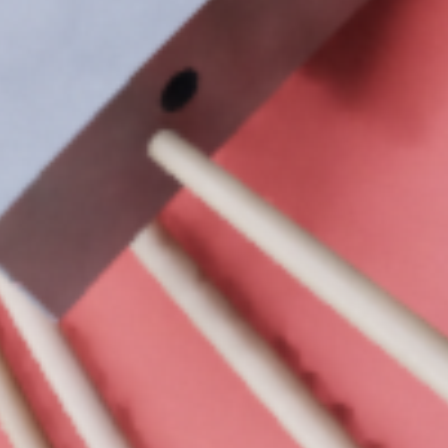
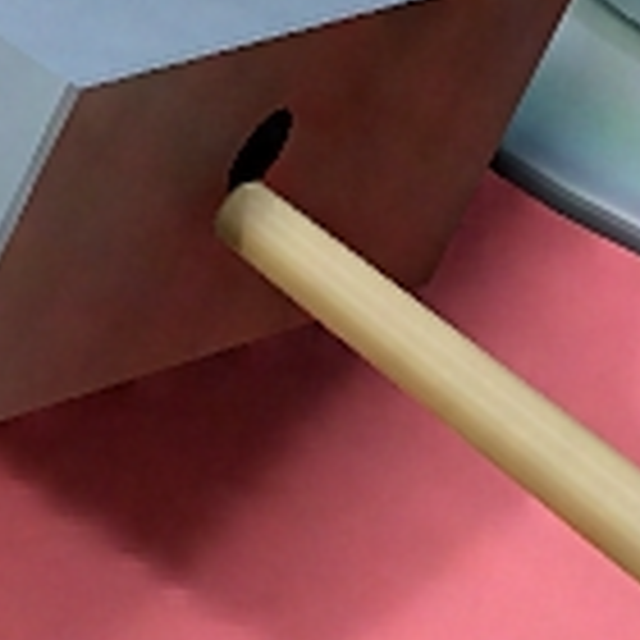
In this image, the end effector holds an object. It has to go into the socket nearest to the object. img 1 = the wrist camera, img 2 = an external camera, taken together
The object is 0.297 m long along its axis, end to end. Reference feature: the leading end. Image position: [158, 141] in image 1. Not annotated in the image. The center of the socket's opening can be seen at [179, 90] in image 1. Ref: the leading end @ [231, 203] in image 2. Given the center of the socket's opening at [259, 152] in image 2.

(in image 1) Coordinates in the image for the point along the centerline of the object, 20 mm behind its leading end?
[268, 227]

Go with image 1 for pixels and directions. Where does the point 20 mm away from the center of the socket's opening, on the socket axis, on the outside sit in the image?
[282, 171]

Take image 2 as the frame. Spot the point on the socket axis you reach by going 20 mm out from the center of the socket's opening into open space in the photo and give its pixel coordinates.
[517, 322]

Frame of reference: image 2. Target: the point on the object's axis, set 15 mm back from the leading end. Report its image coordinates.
[417, 350]

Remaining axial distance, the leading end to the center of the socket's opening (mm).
2 mm

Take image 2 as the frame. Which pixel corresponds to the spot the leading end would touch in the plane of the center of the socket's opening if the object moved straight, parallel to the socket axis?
[202, 184]

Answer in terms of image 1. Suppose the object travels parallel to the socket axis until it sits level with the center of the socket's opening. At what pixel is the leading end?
[147, 132]

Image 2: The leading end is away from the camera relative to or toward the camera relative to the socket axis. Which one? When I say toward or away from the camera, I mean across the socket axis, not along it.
toward

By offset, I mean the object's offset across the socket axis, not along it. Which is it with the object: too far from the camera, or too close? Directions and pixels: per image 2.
Too close to the camera, 6 mm.

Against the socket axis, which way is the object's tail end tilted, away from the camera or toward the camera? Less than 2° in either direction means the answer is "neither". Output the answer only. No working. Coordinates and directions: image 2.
away

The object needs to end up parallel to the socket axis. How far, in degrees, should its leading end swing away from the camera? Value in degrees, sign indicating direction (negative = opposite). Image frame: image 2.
4

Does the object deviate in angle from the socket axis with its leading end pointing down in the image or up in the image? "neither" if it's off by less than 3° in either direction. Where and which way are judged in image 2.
up

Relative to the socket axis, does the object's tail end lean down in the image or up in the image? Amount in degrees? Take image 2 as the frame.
down, 5°

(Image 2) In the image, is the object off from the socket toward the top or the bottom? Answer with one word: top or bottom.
bottom

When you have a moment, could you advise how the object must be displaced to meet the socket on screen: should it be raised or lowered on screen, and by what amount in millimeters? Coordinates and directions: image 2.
Raised, 4 mm
